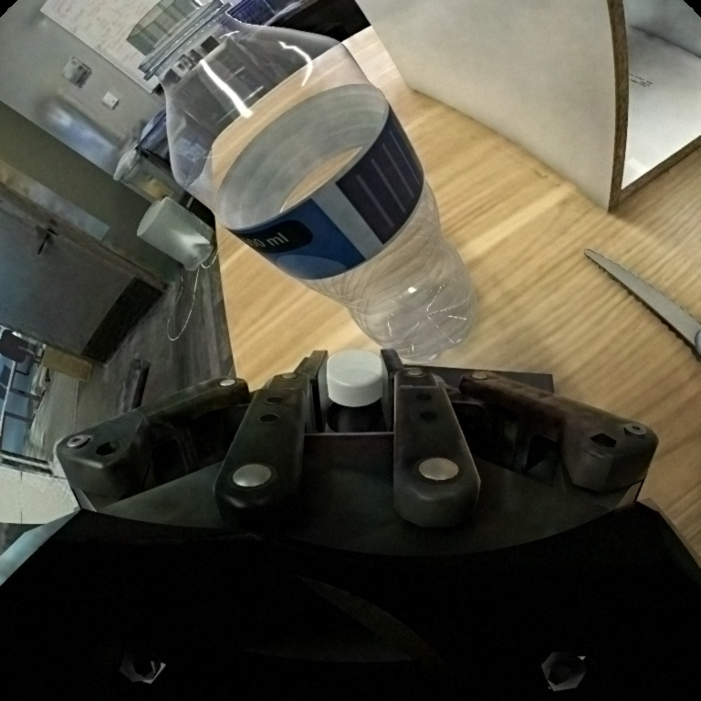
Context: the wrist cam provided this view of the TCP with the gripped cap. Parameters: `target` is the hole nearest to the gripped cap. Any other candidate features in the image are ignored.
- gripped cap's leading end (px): (355, 386)
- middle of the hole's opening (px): (354, 412)
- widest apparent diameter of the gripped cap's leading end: 60 px
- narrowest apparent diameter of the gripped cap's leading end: 38 px
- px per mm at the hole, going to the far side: 1.5
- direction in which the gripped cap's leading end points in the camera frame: [0.04, 0.83, 0.55]
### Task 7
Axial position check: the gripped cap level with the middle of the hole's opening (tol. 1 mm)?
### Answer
no
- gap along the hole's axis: 15 mm
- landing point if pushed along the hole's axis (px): (362, 410)
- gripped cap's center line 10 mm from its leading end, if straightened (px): (350, 367)
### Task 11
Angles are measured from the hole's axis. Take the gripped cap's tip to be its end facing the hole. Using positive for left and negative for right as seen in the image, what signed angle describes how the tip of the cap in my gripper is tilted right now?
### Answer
10°
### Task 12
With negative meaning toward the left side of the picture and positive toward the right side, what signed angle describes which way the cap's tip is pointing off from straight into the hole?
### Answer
-10°
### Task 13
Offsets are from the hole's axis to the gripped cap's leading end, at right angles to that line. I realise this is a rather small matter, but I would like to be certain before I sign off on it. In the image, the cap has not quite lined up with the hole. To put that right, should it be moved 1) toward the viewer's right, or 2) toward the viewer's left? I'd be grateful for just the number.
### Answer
2
